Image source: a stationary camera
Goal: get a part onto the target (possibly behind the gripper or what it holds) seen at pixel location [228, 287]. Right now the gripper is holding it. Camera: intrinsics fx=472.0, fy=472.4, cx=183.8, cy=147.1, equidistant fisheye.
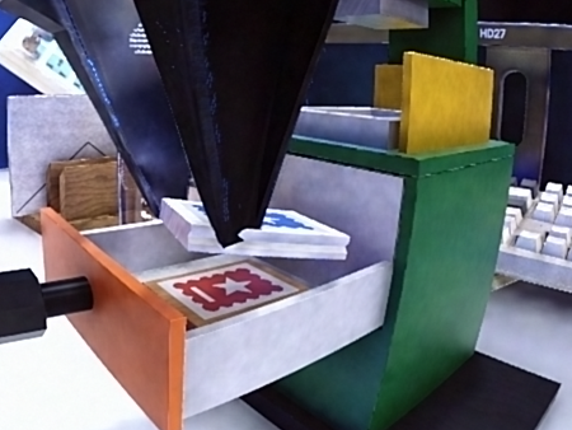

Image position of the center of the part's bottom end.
(247, 239)

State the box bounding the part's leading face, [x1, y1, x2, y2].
[158, 218, 345, 259]

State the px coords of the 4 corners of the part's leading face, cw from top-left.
(158, 218), (290, 230), (345, 259), (187, 251)

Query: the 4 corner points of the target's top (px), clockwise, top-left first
(141, 281), (250, 258), (315, 290), (197, 328)

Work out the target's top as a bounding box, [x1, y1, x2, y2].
[141, 258, 315, 328]

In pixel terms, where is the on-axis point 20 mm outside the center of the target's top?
(232, 224)

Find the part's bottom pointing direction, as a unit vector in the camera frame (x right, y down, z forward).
[-0.15, 0.99, 0.04]

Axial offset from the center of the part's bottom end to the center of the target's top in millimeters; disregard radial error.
19.5 mm

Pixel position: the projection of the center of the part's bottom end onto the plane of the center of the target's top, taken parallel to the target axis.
(243, 305)

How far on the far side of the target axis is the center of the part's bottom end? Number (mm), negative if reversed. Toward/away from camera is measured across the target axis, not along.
-11.2

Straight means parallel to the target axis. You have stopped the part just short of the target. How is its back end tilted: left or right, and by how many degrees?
Right, 6.3°

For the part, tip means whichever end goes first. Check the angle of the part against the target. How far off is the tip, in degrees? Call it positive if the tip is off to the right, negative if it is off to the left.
-6.3°

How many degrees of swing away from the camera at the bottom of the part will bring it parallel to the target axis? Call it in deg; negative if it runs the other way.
+6.7

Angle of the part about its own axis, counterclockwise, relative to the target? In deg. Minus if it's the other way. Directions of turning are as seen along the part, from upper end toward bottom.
-16.6

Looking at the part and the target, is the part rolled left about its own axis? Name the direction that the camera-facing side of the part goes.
Yes

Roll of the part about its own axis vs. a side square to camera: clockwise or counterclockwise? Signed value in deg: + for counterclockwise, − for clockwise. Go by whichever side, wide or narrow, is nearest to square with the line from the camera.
+24.4
